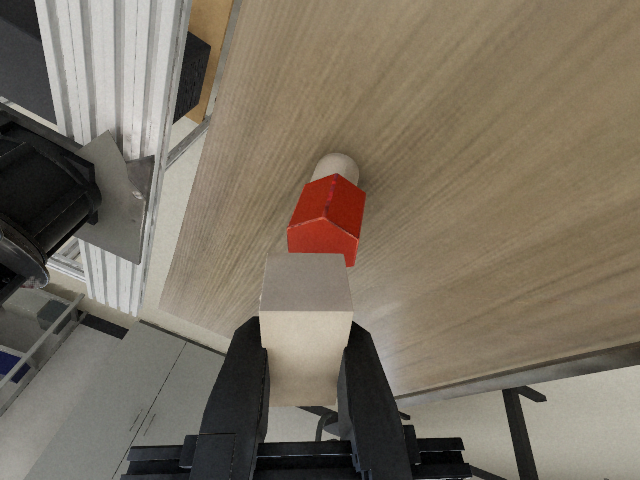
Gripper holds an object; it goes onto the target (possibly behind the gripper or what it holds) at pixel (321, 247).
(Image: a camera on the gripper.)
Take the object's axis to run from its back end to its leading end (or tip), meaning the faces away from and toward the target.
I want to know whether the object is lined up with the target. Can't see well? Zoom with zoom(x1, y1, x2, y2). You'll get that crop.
zoom(120, 150, 410, 440)
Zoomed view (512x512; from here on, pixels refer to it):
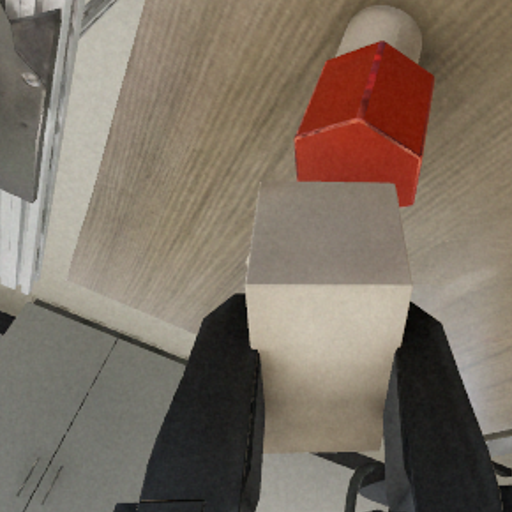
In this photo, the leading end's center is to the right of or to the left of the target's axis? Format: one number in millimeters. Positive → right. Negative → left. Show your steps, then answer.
Leading end at (323, 277), target at (355, 172)
Gap along the axis ≈ 39.0 mm
Pushed straight on, it lands at (355, 166)
Its miss has a component of 1.7 px left
Scale that way ≈ 3.26 px/mm
Offset = 1.7 / 3.26 = 0.5 mm
Final answer: -0.5
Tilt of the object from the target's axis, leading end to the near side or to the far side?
Far side
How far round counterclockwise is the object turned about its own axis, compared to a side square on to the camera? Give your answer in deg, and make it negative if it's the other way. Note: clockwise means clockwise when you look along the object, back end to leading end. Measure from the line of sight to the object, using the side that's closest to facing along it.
-2
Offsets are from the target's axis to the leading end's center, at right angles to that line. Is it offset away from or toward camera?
Toward
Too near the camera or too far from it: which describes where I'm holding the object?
Too near the camera.
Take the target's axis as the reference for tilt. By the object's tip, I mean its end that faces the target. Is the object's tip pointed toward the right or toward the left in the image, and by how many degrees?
Toward the left, 12°
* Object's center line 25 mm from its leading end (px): (324, 367)
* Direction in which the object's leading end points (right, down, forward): [-0.05, -0.59, 0.80]
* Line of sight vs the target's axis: 49 deg
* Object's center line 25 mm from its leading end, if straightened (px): (296, 374)
